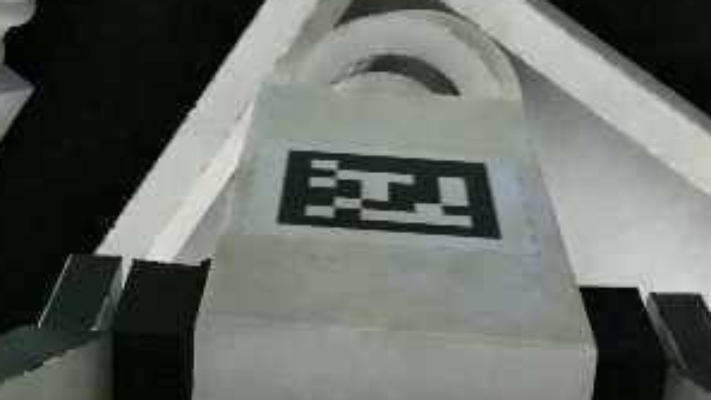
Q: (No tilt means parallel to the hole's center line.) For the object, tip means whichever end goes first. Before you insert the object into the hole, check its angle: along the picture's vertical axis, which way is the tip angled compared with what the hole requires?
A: Up
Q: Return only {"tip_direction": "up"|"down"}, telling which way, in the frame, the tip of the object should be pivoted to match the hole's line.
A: {"tip_direction": "down"}
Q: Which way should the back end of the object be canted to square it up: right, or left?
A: It should be canted left.
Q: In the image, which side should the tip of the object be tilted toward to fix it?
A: Right
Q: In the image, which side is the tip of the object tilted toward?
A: Left
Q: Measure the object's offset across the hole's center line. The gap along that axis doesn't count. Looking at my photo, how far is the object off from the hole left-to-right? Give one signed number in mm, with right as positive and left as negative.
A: -2 mm
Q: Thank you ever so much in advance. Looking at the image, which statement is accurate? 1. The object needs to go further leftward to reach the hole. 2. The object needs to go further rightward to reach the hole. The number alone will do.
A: 2
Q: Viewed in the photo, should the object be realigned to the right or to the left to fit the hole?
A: Right
